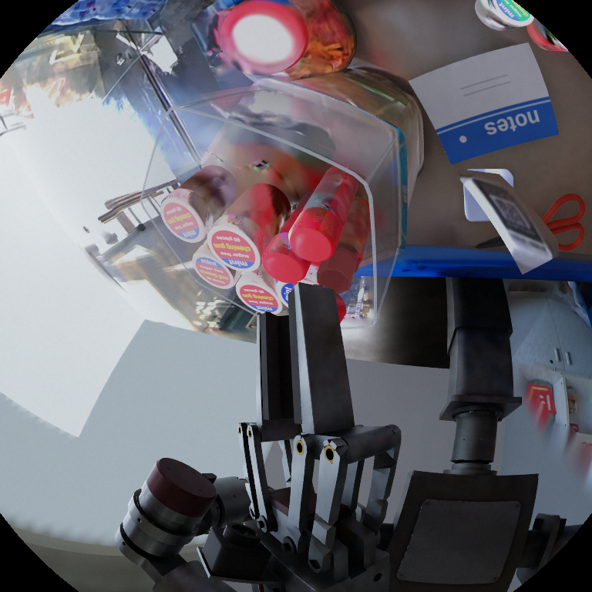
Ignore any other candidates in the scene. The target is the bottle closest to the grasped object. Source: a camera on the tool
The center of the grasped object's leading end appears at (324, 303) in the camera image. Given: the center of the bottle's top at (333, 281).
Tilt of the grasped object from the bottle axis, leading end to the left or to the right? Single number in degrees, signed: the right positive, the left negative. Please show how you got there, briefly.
Leading end at (324, 303)
10 mm back along its center line: (316, 314)
If it were straight, that would be at (319, 316)
The difference has a component of 3.4 px to the left
At about 1.72 px/mm, that's 3.4 / 1.72 = 2.0 mm
Its rear end leans asin(2.0 / 10) = 12° that way, so its leading end points to the right
=> 12

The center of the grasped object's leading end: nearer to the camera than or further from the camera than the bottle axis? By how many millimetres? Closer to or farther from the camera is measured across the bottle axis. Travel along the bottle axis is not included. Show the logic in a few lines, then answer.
Leading end at (324, 303), bottle at (333, 281)
Gap along the axis ≈ 17.1 mm
Pushed straight on, it lands at (331, 282)
Its miss has a component of 2.1 px further from the camera
Scale that way ≈ 1.0 px/mm
Offset = 2.1 / 1.0 = 2.1 mm
=> 2.1 mm further

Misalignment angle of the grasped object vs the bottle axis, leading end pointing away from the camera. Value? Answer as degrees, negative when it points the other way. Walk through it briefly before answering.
Leading end at (324, 303)
10 mm back along its center line: (316, 314)
If it were straight, that would be at (319, 316)
The difference has a component of 1.0 px nearer to the camera
At about 0.91 px/mm, that's 1.0 / 0.91 = 1.1 mm
Its rear end leans asin(1.1 / 10) = 6° that way, so its leading end points further from the camera
=> 6

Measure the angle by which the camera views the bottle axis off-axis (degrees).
50

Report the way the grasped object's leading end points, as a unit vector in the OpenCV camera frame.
[0.50, -0.61, 0.61]
